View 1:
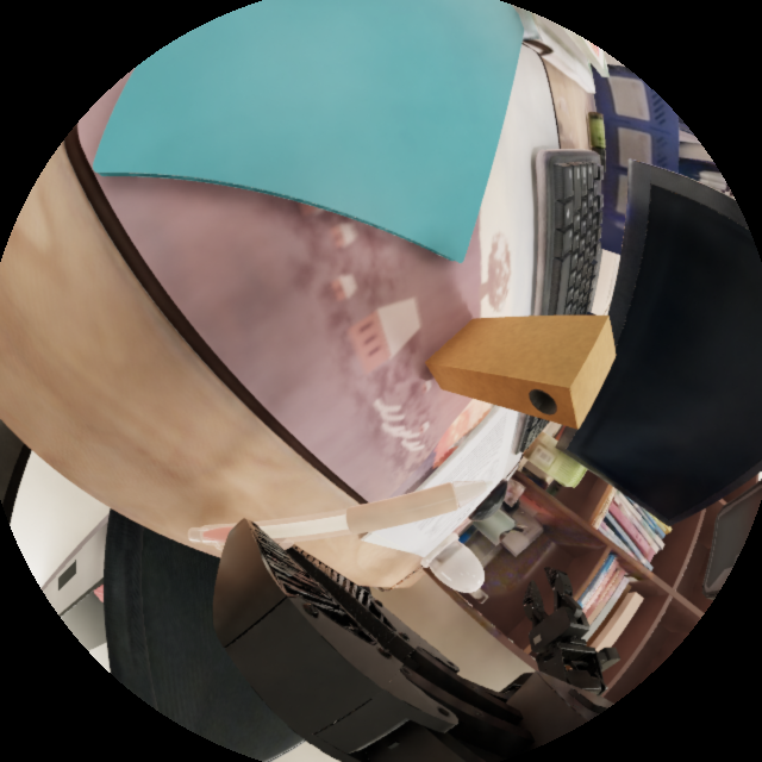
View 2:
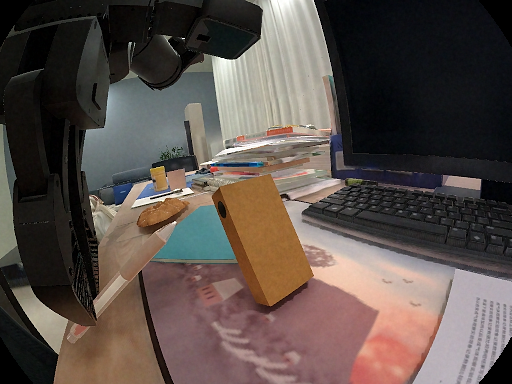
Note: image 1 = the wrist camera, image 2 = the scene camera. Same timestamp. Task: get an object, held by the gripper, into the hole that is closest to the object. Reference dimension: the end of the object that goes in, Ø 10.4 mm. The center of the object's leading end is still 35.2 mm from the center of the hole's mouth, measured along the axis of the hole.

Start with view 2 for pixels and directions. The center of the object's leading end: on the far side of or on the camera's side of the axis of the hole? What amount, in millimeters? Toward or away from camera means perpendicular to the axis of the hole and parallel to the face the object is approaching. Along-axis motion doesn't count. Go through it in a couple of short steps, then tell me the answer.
View 2: leading end at [175, 221], hole at [221, 209]
View 1: leading end at [492, 482], hole at [542, 402]
Let g be the gap along the axis, d the offset away from view 2's camera, and s the offset downward in view 2
s ≈ -1.6 mm
In view 2 it looks 30.5 mm out along the axis: 0.92 g + 0.39 d = 30.5
In view 1 it looks 31.5 mm out along the axis: 0.84 g - 0.48 d + 0.27 s = 31.5
Solving: g = 35.2 mm, d = -4.9 mm
Final answer: 4.9 mm to the camera's side
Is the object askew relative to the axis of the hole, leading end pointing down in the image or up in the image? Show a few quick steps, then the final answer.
Leading end at [175, 221]
50 mm back along its center line: [125, 274]
If it were straight, that would be at [102, 244]
The difference has a component of 37.1 px down in the image
At about 1.63 px/mm, that's 37.1 / 1.63 = 22.8 mm
Its rear end leans asin(22.8 / 50) = 27° that way, so its leading end points up in the image
Final answer: Up
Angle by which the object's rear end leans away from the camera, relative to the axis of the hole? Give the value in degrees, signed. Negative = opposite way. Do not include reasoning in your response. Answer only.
+13
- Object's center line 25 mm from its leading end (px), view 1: [422, 504]
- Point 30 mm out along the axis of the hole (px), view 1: [496, 462]
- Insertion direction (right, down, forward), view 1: [0.74, -0.64, 0.22]
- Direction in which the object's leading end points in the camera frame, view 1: [0.95, -0.30, -0.09]
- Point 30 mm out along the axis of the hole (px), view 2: [182, 222]
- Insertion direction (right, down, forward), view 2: [0.80, -0.24, 0.55]
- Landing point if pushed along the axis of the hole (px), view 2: [223, 206]
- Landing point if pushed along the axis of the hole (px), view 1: [547, 412]
